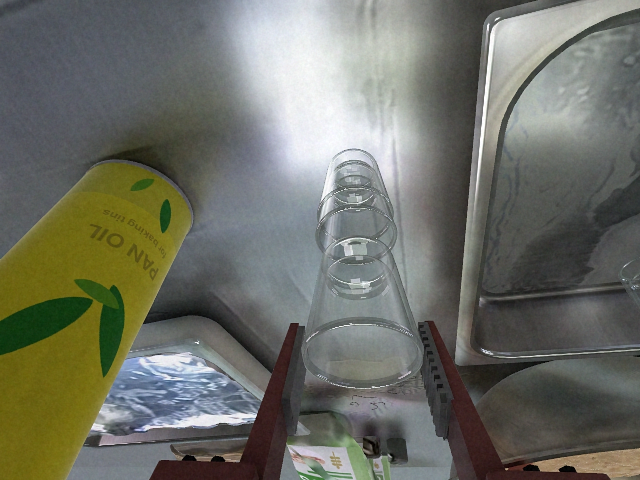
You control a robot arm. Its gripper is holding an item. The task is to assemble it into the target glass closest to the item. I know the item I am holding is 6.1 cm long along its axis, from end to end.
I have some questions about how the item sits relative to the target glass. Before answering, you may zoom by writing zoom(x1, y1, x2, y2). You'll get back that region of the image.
zoom(260, 170, 510, 420)
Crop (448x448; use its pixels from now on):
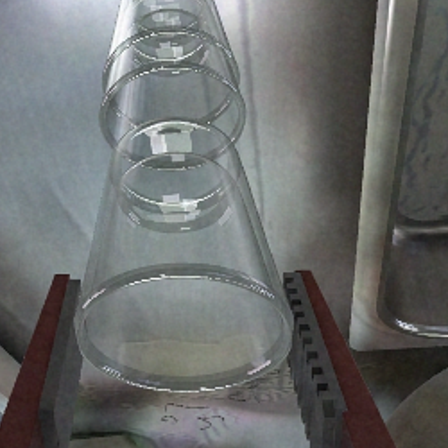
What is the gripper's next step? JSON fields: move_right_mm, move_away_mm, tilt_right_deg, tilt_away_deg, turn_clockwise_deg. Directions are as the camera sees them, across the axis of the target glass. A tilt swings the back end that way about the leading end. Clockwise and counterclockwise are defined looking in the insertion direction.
{"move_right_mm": 0.0, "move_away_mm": 7.9, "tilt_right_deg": 0, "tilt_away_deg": 5, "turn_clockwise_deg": 0}
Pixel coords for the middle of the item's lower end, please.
(173, 164)
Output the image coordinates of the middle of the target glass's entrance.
(171, 123)
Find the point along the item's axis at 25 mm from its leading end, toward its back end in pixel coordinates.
(177, 225)
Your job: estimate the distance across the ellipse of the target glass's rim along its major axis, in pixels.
136
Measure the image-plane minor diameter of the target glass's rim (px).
98
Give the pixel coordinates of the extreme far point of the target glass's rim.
(173, 168)
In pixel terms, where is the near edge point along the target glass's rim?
(169, 70)
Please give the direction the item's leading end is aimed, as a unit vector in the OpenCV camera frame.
[0.05, -0.64, 0.77]
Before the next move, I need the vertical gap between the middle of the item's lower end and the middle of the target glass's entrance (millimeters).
26.5
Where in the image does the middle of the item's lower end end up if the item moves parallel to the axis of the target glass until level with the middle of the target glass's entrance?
(171, 106)
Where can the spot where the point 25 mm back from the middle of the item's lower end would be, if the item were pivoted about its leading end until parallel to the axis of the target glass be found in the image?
(176, 229)
